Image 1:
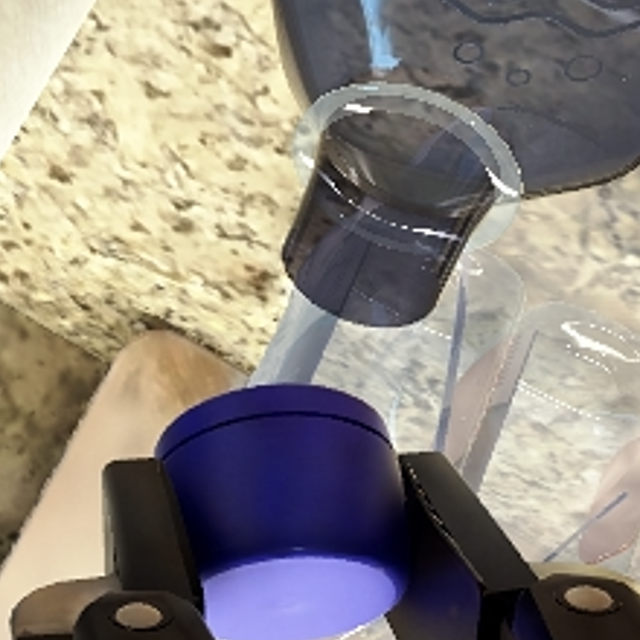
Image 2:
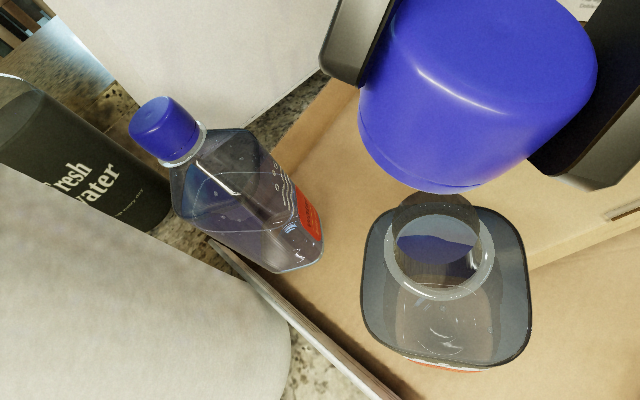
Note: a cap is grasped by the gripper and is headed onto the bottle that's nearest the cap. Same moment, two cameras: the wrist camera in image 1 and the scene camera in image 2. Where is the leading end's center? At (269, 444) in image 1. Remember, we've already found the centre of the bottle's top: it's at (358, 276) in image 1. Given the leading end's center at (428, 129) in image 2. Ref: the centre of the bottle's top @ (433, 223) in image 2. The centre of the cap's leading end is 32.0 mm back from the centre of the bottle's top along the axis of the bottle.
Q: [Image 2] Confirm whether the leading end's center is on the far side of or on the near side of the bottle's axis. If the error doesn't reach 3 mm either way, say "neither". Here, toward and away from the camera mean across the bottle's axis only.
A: far side

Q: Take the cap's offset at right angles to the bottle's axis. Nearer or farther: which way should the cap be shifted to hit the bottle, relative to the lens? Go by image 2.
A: Nearer

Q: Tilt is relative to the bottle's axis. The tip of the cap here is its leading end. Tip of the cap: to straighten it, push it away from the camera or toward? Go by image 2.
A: Toward

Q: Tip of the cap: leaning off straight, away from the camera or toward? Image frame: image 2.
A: Away

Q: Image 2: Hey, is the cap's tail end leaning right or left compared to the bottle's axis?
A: right

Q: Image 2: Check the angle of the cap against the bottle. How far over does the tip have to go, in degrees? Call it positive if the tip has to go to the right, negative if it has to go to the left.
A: +26°

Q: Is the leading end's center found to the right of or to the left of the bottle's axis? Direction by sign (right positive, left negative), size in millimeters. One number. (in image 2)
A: +1

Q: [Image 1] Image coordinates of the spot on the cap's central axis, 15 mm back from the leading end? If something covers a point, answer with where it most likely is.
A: (281, 552)

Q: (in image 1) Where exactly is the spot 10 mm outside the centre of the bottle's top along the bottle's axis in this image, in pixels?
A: (333, 333)

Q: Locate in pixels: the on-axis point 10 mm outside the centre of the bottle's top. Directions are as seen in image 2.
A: (432, 207)

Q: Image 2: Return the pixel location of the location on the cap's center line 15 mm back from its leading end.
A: (471, 68)

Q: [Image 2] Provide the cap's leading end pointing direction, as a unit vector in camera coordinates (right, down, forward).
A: [-0.11, 0.40, 0.91]

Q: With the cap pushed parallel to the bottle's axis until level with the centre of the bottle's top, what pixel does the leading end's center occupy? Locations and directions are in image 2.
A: (434, 204)

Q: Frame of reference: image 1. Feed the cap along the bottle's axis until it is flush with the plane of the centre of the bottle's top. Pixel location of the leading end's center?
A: (357, 248)

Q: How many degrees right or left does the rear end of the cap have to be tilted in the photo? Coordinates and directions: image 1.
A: 26° left.

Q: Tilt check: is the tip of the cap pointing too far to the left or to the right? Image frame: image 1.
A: left
